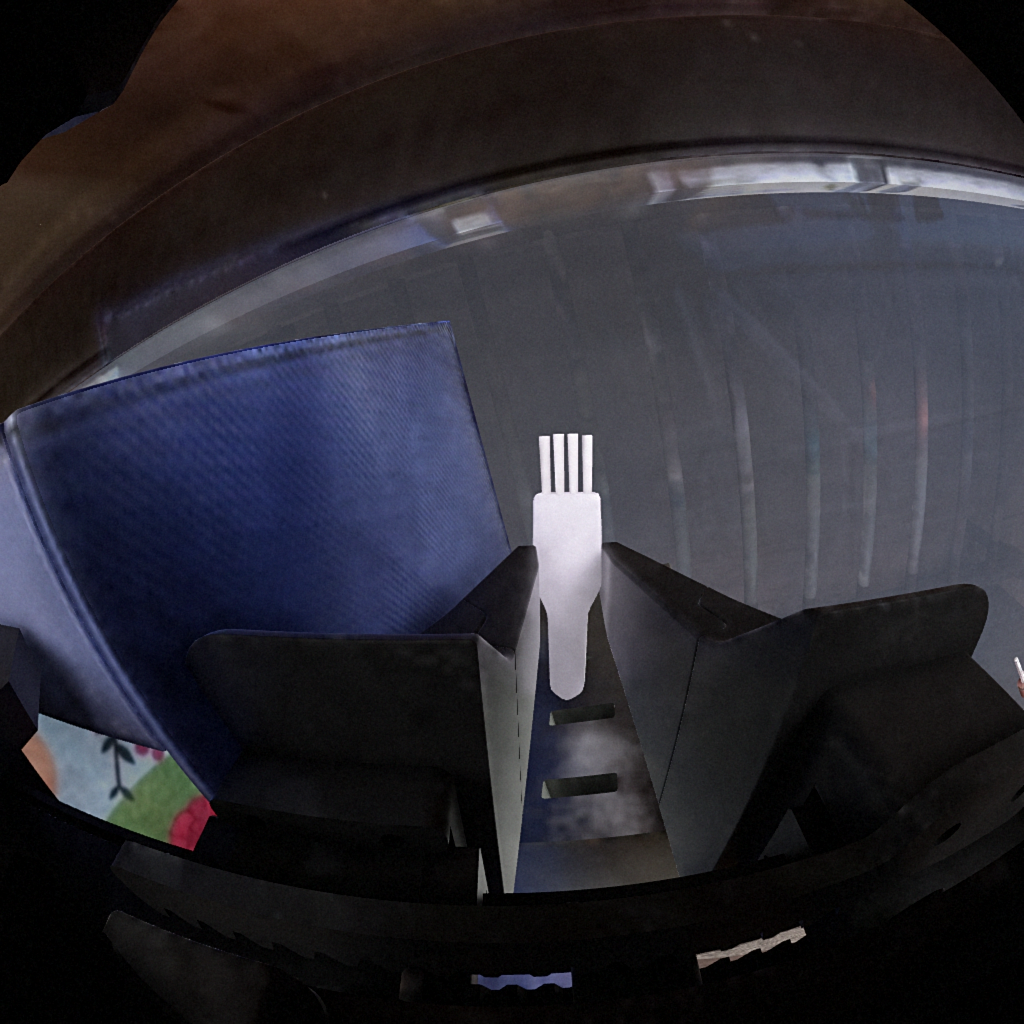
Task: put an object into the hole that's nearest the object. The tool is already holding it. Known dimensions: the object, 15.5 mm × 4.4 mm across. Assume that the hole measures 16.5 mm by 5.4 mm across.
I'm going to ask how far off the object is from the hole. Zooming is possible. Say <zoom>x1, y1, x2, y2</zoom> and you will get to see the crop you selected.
<zoom>380, 470, 690, 780</zoom>
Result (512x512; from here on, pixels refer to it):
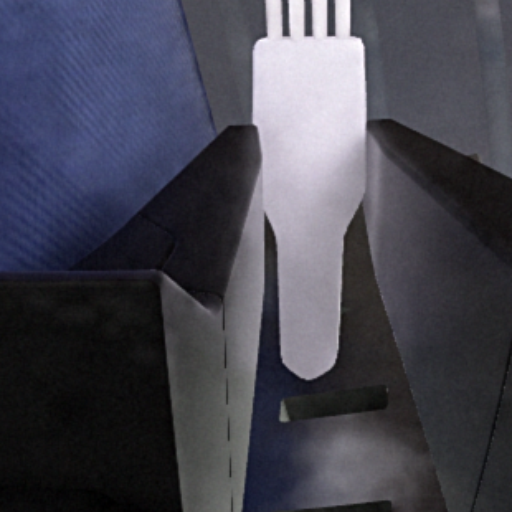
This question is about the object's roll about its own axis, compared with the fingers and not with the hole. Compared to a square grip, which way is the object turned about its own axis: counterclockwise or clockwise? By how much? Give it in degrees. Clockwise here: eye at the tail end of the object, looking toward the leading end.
clockwise, 11 deg
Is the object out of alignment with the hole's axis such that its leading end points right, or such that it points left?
left
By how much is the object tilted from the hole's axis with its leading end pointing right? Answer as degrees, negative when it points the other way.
-14
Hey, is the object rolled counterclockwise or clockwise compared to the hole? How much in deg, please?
clockwise, 2 deg
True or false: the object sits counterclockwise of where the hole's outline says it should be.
False.
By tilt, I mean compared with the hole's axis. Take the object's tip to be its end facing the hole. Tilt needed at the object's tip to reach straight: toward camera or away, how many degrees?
Away, 11°
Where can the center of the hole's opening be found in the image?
x=333, y=403
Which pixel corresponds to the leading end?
x=309, y=374
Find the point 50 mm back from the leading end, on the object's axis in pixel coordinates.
x=308, y=34
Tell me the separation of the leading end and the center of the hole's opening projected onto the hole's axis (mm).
6.7 mm
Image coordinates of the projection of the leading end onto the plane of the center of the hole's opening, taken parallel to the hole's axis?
x=318, y=405
